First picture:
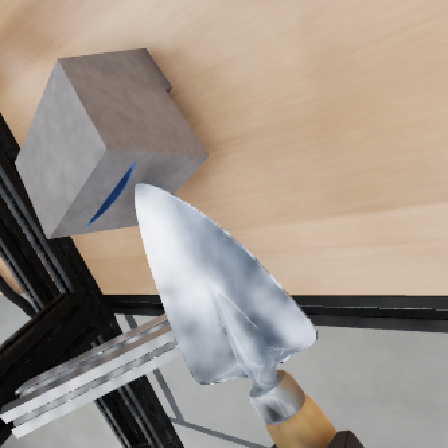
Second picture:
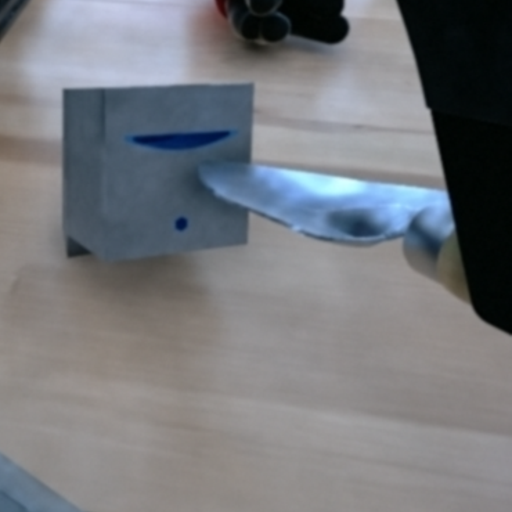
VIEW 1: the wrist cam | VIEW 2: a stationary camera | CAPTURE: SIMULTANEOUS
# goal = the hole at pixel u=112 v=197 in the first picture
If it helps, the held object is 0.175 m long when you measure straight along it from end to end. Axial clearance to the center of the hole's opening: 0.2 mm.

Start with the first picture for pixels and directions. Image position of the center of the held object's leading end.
[136, 184]

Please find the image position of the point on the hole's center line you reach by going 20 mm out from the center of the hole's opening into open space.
[136, 243]

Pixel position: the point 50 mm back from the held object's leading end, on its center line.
[218, 300]

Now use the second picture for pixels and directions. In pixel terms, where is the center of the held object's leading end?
[205, 161]

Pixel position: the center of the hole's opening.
[182, 141]

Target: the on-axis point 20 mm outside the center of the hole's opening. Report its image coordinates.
[218, 147]

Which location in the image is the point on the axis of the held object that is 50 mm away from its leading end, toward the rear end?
[322, 211]

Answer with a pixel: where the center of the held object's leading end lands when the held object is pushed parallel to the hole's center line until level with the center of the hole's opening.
[205, 161]

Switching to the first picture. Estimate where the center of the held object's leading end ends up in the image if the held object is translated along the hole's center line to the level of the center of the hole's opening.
[136, 184]

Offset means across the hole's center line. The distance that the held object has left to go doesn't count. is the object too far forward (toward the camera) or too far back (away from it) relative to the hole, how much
too far forward, 1 mm

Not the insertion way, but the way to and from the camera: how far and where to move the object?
1 mm farther from the camera

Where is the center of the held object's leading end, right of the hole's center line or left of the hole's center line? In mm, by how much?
right, 10 mm

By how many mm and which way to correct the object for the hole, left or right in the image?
10 mm left

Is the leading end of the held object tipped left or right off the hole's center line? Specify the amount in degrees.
left, 6°

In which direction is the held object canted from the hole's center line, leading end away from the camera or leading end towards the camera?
towards

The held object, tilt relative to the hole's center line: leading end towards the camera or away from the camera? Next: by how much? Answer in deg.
towards, 4°

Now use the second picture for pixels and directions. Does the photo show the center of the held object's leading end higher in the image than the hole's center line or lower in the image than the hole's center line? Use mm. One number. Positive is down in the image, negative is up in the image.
+5

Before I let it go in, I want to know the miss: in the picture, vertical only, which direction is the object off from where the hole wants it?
Down
